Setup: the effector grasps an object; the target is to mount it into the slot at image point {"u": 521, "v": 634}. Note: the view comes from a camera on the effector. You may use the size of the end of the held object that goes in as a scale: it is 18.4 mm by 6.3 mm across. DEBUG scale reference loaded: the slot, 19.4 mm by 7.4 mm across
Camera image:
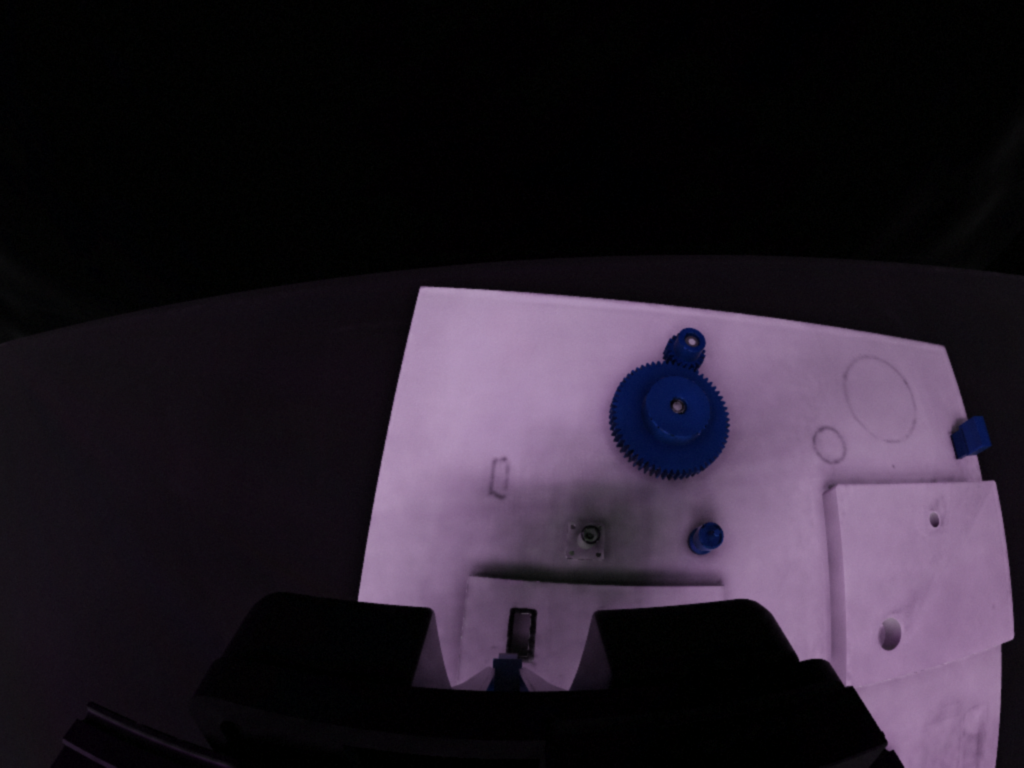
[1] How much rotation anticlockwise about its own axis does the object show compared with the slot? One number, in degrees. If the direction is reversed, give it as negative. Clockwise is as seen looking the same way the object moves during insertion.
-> +4
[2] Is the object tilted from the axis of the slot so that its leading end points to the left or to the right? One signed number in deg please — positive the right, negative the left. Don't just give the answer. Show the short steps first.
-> Leading end at (507, 677)
10 mm back along its center line: (507, 687)
If it were straight, that would be at (507, 680)
The difference has a component of 0.3 px to the left
At about 3.09 px/mm, that's 0.3 / 3.09 = 0.1 mm
Its tail end leans asin(0.1 / 10) = 1° that way, so its leading end points to the right
Final answer: +1
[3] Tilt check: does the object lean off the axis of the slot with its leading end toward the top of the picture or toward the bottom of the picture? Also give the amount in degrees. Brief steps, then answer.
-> Leading end at (507, 677)
10 mm back along its center line: (507, 687)
If it were straight, that would be at (507, 680)
The difference has a component of 6.6 px toward the bottom of the picture
At about 2.88 px/mm, that's 6.6 / 2.88 = 2.3 mm
Its tail end leans asin(2.3 / 10) = 13° that way, so its leading end points toward the top of the picture
Final answer: Up, 13 deg
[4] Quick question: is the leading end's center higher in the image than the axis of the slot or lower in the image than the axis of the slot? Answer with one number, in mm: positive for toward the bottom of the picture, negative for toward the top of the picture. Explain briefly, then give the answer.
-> Leading end at (507, 677), slot at (521, 634)
Gap along the axis ≈ 38.2 mm
Pushed straight in, it lands at (508, 668)
Its miss has a component of 34.0 px toward the bottom of the picture
Scale that way ≈ 2.27 px/mm
Offset = 34.0 / 2.27 = 15.0 mm
Final answer: +15.0
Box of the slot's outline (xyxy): [510, 612, 531, 657]
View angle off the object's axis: 19 deg
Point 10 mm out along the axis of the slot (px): (521, 635)
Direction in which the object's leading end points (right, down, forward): [0.01, 0.26, 0.97]
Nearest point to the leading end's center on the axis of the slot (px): (523, 636)
